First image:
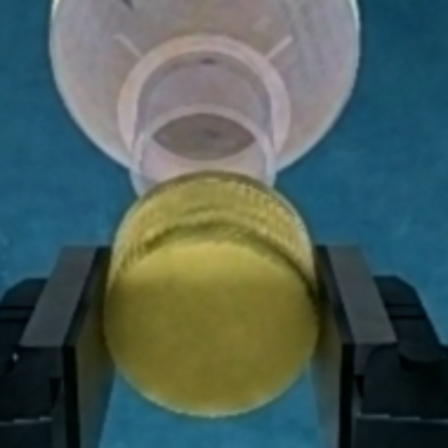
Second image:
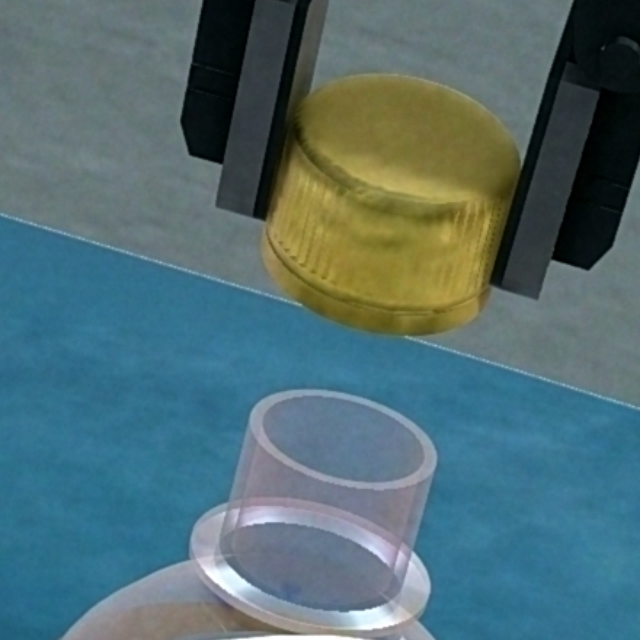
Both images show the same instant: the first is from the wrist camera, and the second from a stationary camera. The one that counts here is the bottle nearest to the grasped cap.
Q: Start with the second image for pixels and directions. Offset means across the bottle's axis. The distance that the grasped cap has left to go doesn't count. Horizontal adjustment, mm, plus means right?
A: 2 mm
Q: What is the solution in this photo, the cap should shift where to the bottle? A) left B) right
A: B
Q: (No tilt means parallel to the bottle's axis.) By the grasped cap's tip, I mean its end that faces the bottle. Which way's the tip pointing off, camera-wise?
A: Away from the camera.
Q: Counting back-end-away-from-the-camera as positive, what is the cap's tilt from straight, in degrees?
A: -9 degrees
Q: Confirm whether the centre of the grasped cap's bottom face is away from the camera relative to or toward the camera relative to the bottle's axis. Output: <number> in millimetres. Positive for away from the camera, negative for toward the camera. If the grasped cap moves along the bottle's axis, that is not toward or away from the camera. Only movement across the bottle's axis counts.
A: +2
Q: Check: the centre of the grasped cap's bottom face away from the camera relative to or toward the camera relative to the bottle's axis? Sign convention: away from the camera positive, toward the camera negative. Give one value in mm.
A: +2
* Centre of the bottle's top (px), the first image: [203, 169]
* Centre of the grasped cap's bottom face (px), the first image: [212, 262]
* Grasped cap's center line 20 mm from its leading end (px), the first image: [212, 328]
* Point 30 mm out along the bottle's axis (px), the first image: [198, 272]
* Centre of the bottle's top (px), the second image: [343, 437]
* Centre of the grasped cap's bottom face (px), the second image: [377, 263]
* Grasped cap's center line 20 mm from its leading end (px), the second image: [408, 137]
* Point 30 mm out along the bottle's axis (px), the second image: [398, 238]
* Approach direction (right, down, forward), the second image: [-0.22, 0.87, 0.45]
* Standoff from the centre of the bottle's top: 25 mm
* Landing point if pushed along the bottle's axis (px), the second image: [332, 427]
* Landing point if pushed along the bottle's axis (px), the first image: [214, 179]
